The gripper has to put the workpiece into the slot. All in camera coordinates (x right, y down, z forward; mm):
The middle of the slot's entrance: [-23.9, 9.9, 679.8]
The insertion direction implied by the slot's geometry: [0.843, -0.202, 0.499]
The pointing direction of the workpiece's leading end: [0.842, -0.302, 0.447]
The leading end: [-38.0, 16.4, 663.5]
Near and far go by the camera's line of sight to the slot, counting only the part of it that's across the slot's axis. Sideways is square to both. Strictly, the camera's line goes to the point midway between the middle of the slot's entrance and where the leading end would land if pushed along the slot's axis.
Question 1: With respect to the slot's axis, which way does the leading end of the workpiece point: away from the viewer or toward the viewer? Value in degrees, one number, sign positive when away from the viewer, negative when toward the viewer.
-3.3

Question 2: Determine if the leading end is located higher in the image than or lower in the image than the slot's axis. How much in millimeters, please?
Lower, 3.2 mm

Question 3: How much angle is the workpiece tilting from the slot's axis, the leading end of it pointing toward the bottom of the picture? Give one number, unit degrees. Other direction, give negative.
-5.6

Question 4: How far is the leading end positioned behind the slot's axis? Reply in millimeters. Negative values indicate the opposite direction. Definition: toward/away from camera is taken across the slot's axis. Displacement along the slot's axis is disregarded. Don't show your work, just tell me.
-6.5
